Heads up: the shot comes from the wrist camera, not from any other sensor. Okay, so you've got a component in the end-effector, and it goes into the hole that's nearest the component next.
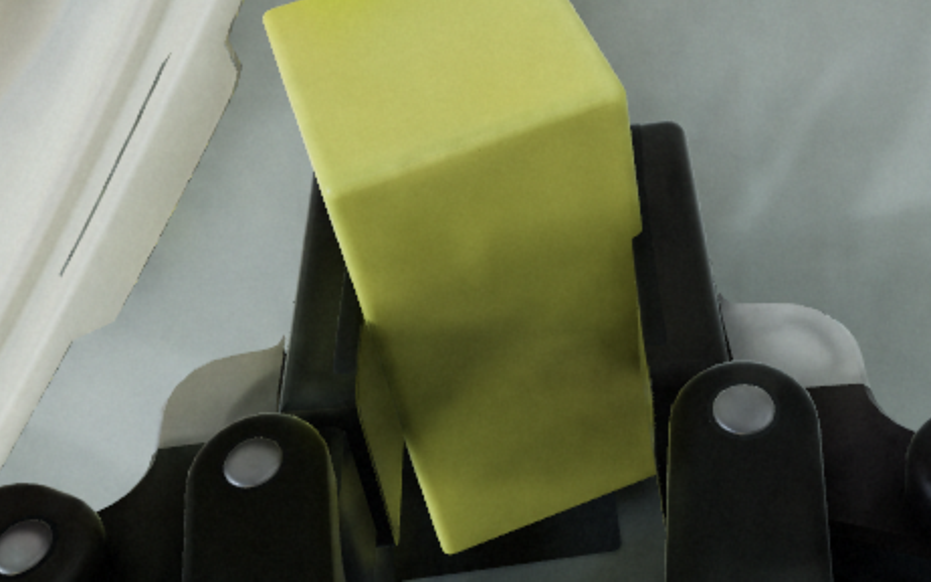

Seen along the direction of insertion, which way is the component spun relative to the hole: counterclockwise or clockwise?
It's spun counterclockwise.
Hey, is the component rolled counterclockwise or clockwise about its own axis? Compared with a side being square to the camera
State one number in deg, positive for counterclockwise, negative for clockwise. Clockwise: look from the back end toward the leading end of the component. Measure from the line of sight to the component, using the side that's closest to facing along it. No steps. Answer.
+8
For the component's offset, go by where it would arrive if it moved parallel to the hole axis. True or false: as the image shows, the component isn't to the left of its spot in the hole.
True
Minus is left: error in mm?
5 mm
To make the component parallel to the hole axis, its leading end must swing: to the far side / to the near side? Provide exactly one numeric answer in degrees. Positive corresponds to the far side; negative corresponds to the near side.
-1
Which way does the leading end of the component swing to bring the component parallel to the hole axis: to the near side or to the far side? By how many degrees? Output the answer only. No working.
near side, 1°
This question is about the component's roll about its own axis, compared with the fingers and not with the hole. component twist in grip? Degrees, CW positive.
-17°
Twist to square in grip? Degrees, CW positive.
+17°
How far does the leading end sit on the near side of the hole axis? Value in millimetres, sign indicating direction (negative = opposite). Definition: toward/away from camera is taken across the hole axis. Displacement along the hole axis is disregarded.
-2
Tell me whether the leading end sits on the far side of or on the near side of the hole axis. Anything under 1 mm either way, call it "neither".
far side
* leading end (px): [521, 421]
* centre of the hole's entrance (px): [488, 459]
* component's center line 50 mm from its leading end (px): [451, 126]
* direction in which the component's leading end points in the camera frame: [0.13, 0.73, 0.67]
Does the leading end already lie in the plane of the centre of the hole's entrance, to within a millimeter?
no
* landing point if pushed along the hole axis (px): [525, 439]
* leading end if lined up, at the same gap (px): [484, 442]
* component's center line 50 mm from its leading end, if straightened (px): [454, 119]
